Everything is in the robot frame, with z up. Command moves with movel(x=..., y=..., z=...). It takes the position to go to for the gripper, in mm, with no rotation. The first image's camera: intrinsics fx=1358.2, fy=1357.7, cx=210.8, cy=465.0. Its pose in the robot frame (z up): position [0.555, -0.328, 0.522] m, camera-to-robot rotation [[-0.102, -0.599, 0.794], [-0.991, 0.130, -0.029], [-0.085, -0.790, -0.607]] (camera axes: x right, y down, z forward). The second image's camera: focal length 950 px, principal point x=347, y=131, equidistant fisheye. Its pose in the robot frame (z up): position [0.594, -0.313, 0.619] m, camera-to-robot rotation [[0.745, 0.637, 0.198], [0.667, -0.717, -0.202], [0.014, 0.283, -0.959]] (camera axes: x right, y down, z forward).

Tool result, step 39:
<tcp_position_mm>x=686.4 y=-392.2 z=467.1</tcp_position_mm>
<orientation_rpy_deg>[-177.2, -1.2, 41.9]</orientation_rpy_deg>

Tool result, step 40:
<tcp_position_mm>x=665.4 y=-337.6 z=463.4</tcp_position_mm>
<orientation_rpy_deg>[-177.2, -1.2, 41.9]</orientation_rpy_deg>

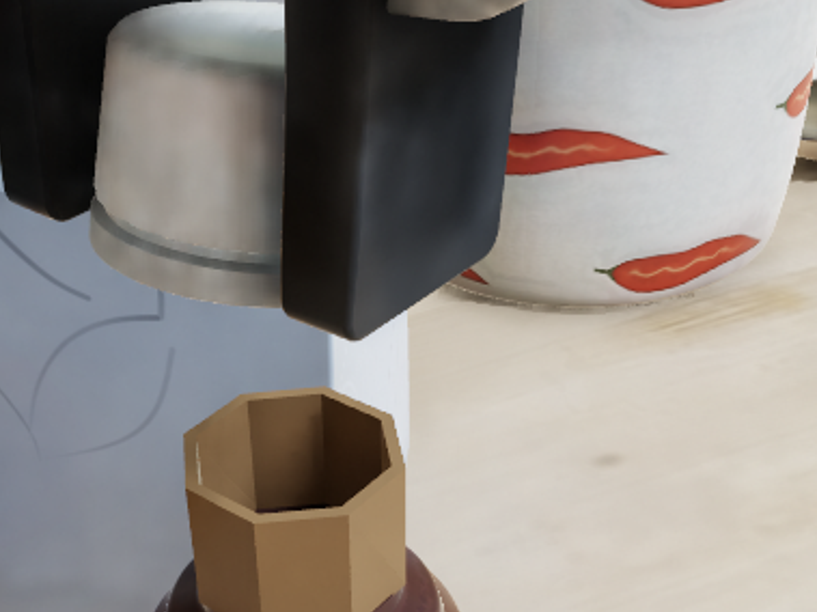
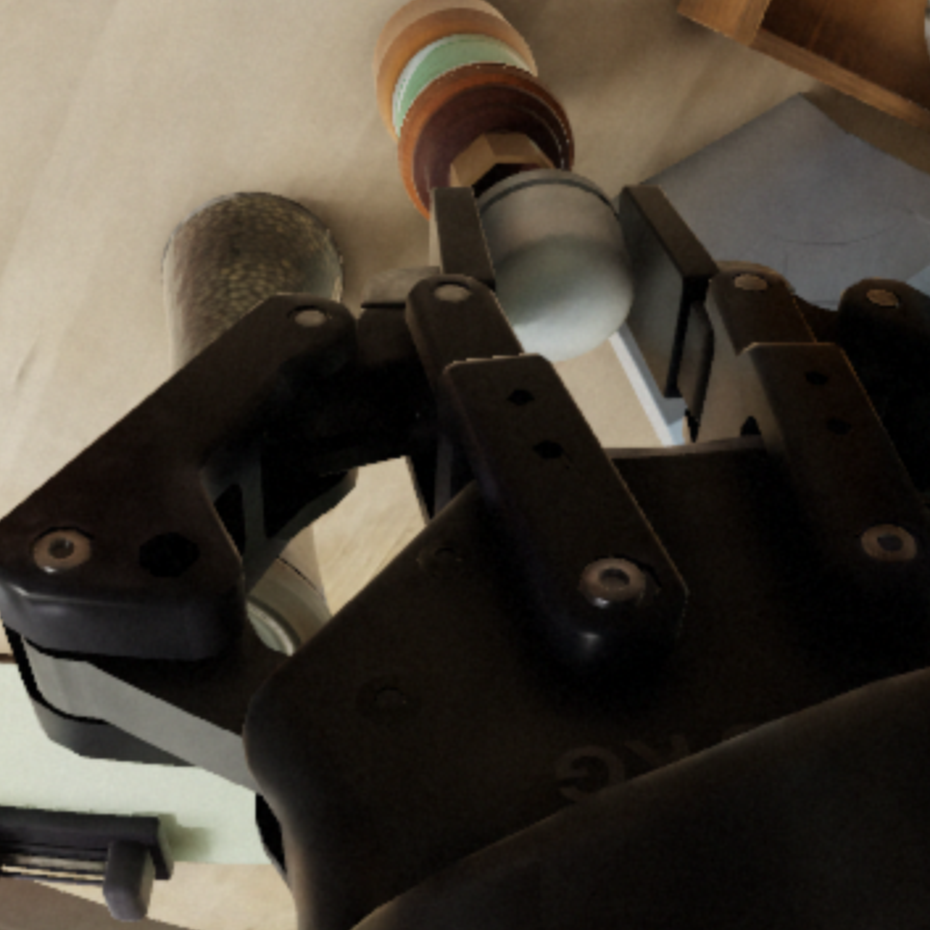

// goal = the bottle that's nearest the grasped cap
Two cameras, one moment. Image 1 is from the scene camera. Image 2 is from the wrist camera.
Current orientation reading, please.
[-177.2, -1.2, 41.9]

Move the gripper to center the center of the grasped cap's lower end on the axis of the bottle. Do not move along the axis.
movel(x=668.4, y=-340.4, z=463.4)

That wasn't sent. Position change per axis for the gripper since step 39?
x=-21.0 y=54.6 z=-3.7

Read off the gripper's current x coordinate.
665.4 mm

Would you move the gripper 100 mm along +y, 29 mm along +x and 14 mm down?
movel(x=694.4, y=-237.6, z=449.4)
